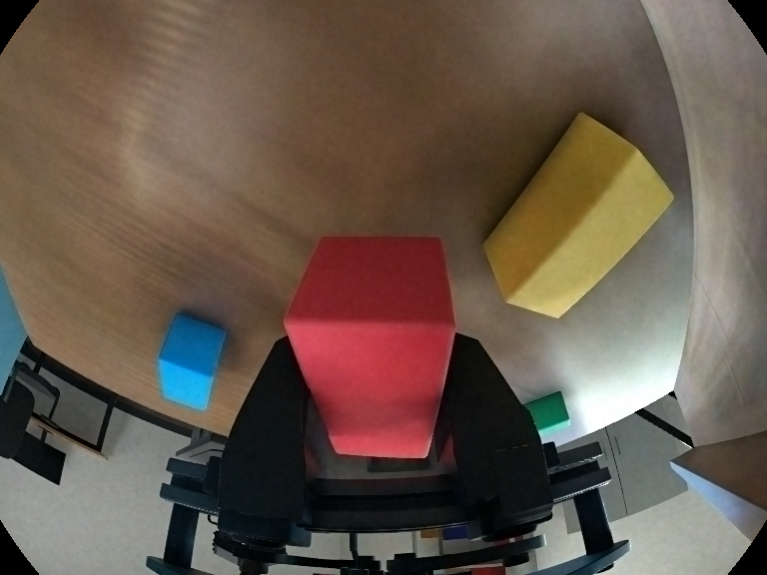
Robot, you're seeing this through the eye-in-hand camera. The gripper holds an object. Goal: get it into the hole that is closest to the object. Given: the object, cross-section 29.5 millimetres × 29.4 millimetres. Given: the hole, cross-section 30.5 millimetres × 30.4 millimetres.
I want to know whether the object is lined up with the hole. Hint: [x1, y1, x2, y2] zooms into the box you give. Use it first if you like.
[250, 275, 550, 575]
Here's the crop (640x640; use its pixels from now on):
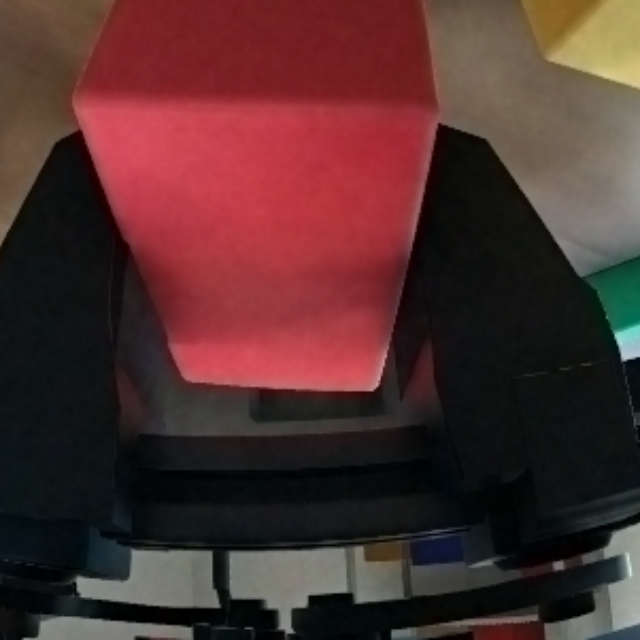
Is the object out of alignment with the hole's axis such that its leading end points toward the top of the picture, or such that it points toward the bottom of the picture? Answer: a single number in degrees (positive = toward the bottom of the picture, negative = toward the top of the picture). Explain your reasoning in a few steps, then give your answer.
Leading end at [285, 306]
50 mm back along its center line: [270, 81]
If it were straight, that would be at [275, 138]
The difference has a component of 59.7 px toward the top of the picture
At about 8.21 px/mm, that's 59.7 / 8.21 = 7.3 mm
Its tail end leans asin(7.3 / 50) = 8° that way, so its leading end points toward the bottom of the picture
=> +8
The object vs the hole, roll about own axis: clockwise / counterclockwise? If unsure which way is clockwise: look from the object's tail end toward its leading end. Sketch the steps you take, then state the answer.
Across its leading end, its midline runs from [195, 300] to [377, 309]
Matched to the hole, that would run from [194, 308] to [377, 300]
So it's rolled about 6° clockwise
=> clockwise
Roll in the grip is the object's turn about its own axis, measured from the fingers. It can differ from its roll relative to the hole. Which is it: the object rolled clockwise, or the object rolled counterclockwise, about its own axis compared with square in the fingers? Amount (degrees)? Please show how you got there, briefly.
Across its leading end, its midline runs from [195, 300] to [377, 309]
Square in the fingers, that would run from [194, 308] to [377, 301]
So it's rolled about 6° clockwise
=> 6° clockwise
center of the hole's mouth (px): [325, 346]
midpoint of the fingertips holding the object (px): [272, 193]
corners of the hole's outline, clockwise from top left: [247, 279], [393, 272], [409, 412], [249, 422]
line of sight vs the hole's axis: 15°
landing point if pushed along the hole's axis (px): [288, 349]
